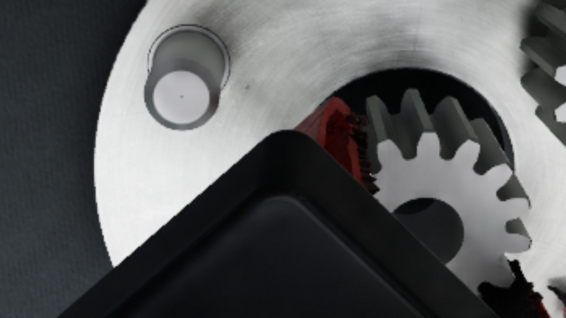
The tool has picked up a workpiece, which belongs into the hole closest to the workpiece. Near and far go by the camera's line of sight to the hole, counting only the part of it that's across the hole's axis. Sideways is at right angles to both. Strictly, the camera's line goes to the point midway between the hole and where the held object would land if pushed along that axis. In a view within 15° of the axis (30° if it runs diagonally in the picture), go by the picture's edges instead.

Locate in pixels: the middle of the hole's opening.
x=402, y=177
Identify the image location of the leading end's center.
x=407, y=182
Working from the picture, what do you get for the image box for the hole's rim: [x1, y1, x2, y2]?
[291, 68, 512, 278]
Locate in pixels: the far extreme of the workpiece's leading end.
x=441, y=263
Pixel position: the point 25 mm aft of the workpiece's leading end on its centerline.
x=423, y=233
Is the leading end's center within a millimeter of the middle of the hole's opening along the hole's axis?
no
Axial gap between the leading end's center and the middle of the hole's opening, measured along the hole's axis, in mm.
10.5 mm
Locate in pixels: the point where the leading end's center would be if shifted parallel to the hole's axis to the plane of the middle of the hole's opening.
x=400, y=165
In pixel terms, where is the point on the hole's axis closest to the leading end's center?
x=409, y=194
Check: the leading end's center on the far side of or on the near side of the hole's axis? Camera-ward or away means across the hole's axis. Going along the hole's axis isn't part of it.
near side
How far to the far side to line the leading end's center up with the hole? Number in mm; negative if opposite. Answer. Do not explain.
2.9
